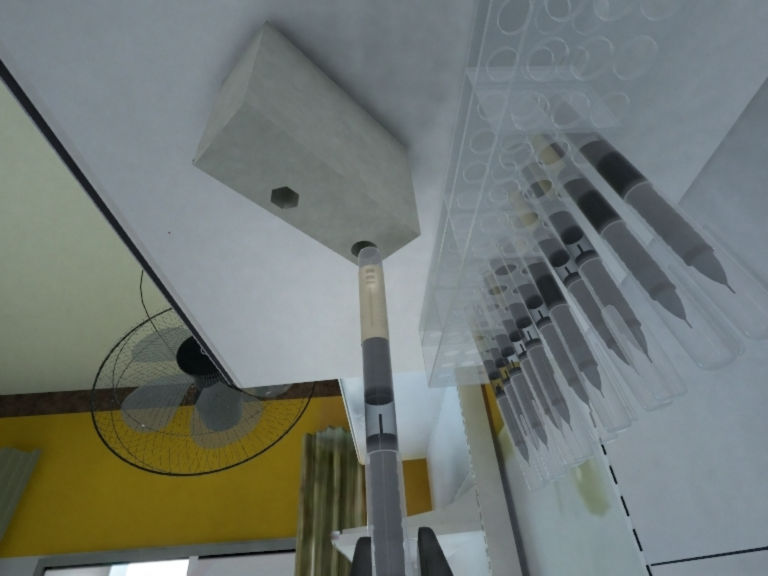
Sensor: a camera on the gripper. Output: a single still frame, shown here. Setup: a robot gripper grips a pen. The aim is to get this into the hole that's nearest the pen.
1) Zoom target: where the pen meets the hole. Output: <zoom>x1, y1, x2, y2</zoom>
<zoom>270, 200, 430, 360</zoom>
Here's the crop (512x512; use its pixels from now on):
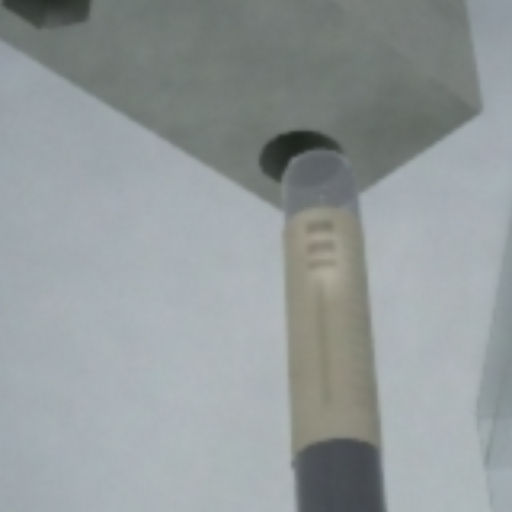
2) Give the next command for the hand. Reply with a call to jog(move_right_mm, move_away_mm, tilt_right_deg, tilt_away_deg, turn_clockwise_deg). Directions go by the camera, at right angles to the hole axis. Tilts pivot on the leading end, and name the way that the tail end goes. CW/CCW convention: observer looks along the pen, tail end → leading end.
jog(-2.2, 8.2, -1, 0, 0)
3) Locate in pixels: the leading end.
(318, 167)
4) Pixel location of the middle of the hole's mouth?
(301, 160)
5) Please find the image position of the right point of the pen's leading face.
(353, 165)
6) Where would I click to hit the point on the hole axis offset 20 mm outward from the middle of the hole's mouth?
(306, 273)
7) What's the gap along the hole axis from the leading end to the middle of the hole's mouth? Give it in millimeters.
9.0 mm
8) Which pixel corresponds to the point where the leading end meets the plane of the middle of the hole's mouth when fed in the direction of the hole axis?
(316, 117)
